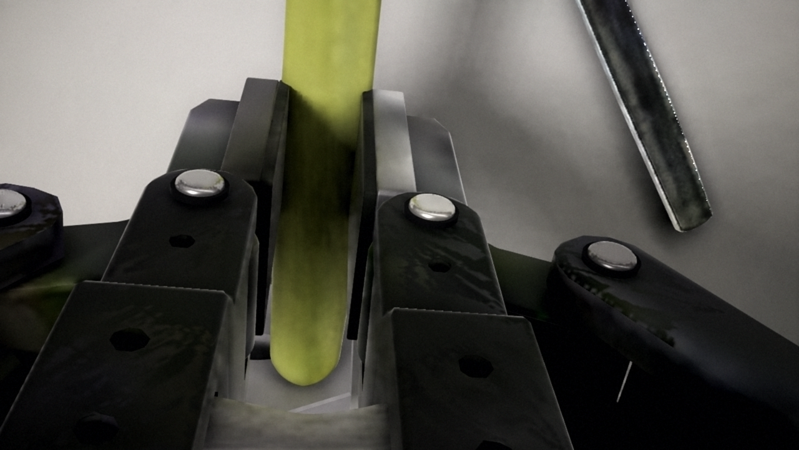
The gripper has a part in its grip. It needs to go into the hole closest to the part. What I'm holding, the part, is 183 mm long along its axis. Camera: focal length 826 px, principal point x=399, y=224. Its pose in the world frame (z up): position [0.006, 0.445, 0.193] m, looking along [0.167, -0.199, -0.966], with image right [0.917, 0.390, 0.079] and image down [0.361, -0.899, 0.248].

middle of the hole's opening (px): x=254, y=346
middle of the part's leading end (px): x=303, y=373
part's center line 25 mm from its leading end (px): x=312, y=264
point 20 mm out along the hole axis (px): x=259, y=260
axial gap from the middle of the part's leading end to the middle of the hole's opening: 0.9 mm
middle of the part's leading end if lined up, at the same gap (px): x=254, y=342
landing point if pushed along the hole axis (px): x=303, y=377
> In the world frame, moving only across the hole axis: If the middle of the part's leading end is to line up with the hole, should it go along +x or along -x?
-x
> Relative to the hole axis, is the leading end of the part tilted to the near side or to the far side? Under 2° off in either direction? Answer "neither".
neither
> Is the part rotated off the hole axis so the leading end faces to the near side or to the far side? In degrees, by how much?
1° to the far side
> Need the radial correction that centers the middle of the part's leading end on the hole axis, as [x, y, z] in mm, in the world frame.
[-10.1, -0.7, -7.9]
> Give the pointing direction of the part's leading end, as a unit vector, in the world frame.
[0.28, -0.91, -0.29]
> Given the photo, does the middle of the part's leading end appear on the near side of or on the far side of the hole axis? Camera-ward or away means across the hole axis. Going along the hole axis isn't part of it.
near side
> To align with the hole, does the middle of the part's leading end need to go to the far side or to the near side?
far side
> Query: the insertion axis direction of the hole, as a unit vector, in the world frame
[0.28, -0.92, -0.28]
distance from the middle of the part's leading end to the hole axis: 12.9 mm
